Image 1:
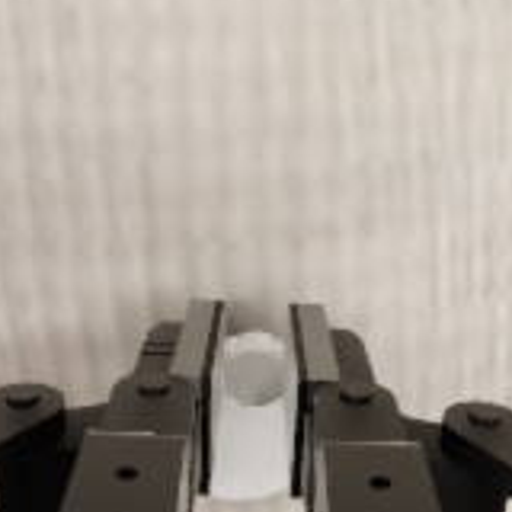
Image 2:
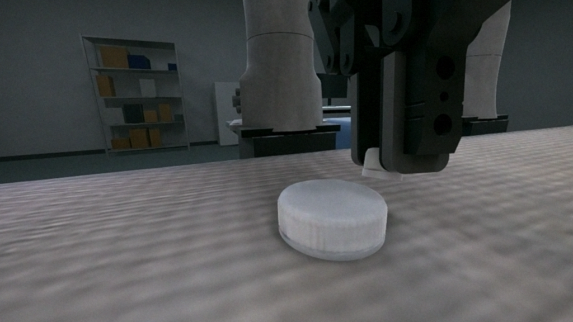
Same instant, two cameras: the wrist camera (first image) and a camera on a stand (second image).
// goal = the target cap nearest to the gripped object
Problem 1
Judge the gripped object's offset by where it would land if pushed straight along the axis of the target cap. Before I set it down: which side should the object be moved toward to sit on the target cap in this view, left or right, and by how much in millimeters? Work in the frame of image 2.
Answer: Left, 17 millimeters

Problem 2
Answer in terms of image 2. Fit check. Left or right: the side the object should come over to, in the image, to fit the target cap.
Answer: Left

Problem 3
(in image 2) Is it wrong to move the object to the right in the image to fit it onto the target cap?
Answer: Yes

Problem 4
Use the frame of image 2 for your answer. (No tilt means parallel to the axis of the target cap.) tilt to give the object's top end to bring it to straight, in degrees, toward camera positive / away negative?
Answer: +14°

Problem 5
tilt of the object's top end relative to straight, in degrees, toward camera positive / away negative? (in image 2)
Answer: -14°

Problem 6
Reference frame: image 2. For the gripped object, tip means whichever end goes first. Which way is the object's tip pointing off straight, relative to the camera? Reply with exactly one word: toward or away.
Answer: toward

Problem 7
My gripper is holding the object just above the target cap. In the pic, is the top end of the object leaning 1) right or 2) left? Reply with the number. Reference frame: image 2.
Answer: 1

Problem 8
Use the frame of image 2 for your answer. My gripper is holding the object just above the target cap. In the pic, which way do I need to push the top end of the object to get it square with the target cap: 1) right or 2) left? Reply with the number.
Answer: 2

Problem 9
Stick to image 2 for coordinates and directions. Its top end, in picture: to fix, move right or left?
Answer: left

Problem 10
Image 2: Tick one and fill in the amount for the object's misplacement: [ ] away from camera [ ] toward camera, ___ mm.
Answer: Away from camera, 11 mm
